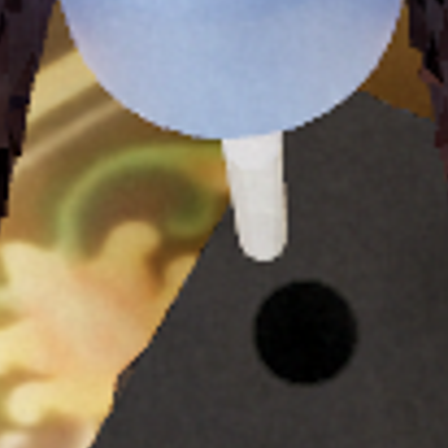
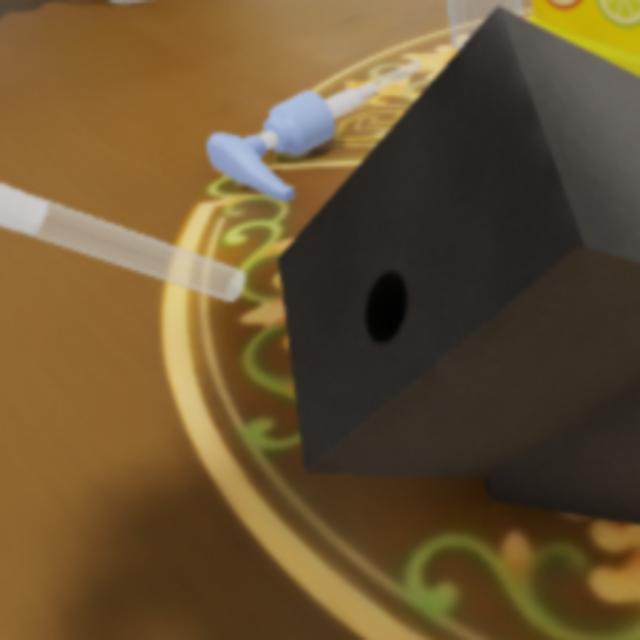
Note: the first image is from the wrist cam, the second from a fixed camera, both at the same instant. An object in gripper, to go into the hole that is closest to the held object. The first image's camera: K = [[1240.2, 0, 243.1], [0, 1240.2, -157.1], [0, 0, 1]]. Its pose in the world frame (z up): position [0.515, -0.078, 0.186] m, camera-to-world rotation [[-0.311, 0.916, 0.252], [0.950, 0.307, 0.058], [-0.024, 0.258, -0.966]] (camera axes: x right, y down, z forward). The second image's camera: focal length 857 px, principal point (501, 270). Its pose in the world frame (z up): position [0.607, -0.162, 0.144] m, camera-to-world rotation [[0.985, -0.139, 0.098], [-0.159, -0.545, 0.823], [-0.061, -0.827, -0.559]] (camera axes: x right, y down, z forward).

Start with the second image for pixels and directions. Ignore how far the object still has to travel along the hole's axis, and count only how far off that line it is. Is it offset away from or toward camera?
Toward
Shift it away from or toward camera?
Away
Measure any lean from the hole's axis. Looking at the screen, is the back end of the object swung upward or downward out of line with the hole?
upward
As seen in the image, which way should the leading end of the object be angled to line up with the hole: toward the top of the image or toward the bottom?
top
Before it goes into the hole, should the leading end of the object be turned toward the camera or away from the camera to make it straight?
toward
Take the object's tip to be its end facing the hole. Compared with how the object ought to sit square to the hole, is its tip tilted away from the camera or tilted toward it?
Away from the camera
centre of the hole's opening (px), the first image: (305, 331)
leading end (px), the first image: (263, 236)
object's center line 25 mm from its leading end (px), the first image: (253, 152)
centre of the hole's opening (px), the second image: (385, 307)
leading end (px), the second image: (235, 286)
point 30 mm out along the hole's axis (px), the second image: (212, 275)
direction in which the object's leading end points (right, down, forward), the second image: [0.68, 0.32, 0.66]
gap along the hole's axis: 27.7 mm
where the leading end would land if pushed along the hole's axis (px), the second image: (395, 314)
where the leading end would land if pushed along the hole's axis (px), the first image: (275, 336)
